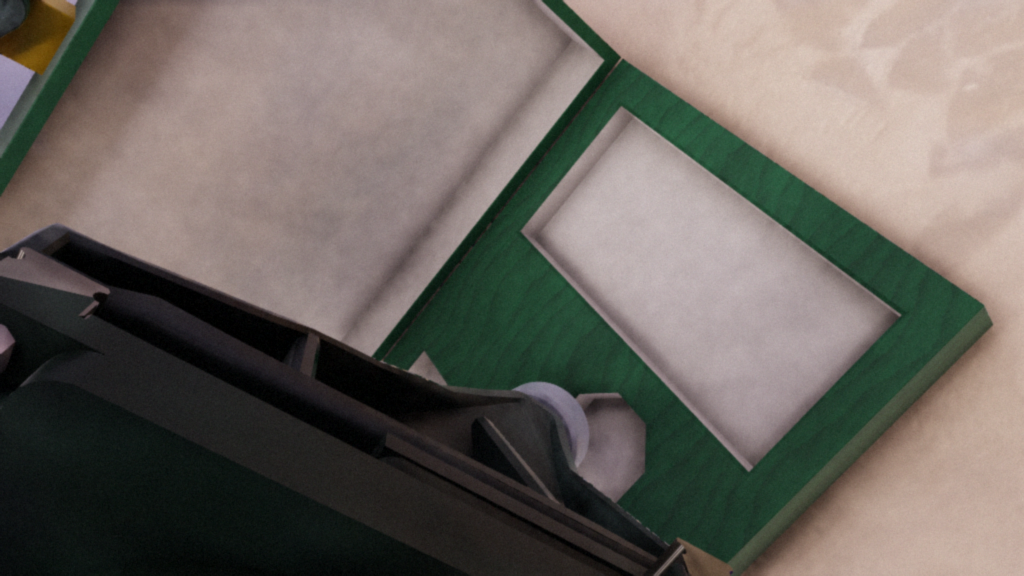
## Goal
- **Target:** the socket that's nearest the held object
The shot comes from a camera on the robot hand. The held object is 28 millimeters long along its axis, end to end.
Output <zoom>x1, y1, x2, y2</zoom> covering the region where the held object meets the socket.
<zoom>430, 336, 670, 576</zoom>
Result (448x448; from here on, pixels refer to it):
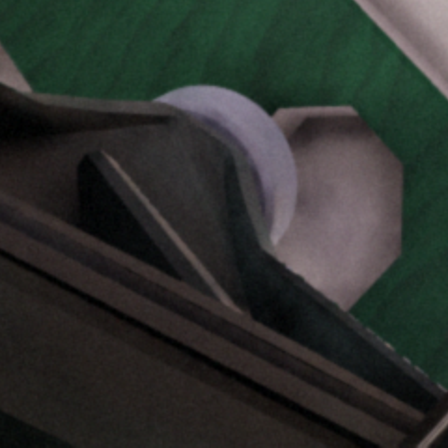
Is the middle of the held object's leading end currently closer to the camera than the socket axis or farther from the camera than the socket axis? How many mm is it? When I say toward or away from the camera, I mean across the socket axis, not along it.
9 mm farther
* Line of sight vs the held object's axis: 24°
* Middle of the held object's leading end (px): [210, 175]
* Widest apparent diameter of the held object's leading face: 188 px
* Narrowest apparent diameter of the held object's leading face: 168 px
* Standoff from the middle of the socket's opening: 12 mm
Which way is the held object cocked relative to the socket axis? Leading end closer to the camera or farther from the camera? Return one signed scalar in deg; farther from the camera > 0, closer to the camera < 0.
18
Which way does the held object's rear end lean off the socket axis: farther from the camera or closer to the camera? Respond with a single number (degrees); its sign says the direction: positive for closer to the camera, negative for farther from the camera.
18
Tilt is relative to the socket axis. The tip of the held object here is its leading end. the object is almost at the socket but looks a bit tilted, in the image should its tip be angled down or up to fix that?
its tip should be angled down.
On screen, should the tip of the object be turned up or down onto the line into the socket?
down
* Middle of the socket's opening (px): [306, 207]
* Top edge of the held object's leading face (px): [220, 85]
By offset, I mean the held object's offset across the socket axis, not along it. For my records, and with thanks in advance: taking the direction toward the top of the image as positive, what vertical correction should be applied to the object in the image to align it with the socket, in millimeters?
-1 mm
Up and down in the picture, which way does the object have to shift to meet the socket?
Down
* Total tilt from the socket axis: 25°
